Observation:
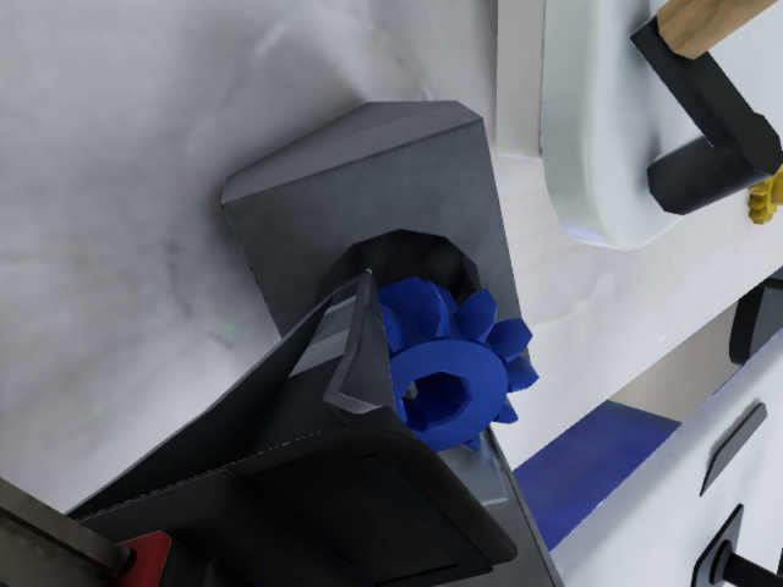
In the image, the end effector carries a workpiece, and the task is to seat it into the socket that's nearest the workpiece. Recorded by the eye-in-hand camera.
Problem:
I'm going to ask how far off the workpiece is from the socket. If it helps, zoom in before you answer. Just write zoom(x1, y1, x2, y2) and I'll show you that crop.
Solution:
zoom(230, 150, 600, 520)
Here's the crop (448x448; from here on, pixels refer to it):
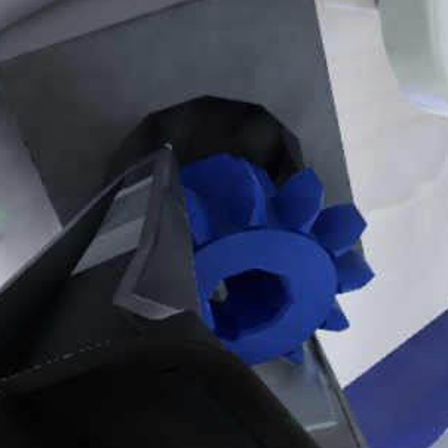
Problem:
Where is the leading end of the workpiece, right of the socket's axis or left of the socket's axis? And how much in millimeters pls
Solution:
Right, 0.5 mm
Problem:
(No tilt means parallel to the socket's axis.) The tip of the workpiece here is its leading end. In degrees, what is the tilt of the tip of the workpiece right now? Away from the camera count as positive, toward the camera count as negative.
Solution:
-5°
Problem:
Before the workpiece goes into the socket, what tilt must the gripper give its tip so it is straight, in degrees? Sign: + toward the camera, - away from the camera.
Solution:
-5°
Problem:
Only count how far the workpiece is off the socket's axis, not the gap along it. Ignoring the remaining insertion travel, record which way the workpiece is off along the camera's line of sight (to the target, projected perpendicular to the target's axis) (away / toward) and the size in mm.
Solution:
Away, 2.5 mm
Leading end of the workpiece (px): (213, 208)
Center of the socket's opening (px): (206, 195)
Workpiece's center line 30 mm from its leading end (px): (249, 303)
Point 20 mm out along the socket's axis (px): (225, 245)
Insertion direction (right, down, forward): [-0.18, -0.46, 0.87]
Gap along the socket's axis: 2.0 mm
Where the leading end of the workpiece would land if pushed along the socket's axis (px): (211, 203)
